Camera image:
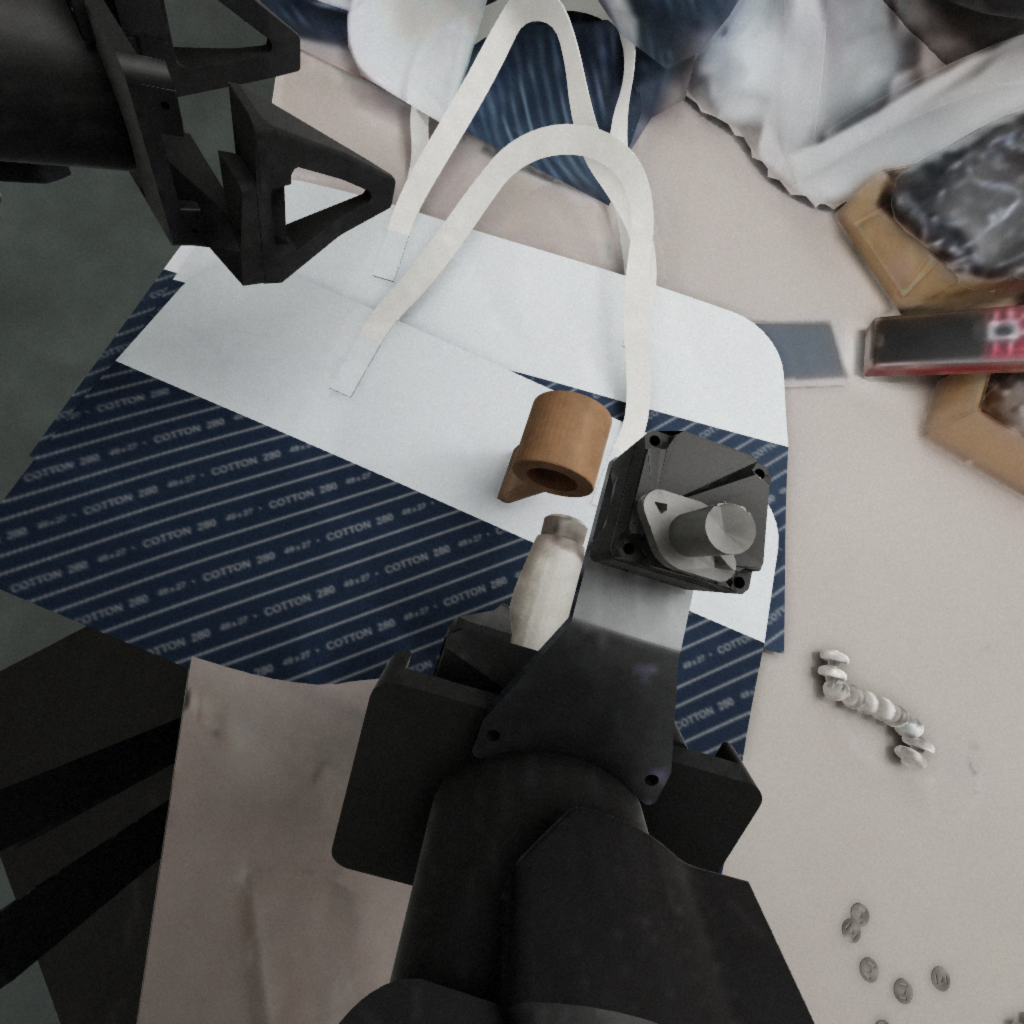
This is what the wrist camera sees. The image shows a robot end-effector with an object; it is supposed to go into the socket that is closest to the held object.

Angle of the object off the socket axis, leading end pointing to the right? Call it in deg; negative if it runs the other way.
-1
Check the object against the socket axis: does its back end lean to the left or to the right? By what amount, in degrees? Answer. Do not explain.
right, 1 degree
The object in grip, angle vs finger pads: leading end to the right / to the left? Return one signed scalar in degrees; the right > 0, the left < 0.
+1
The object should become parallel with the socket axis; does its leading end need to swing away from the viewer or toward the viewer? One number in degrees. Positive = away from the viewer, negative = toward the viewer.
-1
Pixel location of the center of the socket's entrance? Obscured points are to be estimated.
(551, 480)
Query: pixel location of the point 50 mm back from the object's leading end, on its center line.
(540, 618)
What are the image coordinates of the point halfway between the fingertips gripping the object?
(531, 623)
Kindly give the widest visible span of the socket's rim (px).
53 px
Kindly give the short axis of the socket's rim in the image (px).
18 px
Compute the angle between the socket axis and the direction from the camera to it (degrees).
70 degrees
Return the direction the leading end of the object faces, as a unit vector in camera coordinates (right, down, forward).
[0.29, -0.92, 0.27]
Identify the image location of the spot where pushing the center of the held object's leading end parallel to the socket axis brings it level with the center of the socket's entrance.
(576, 486)
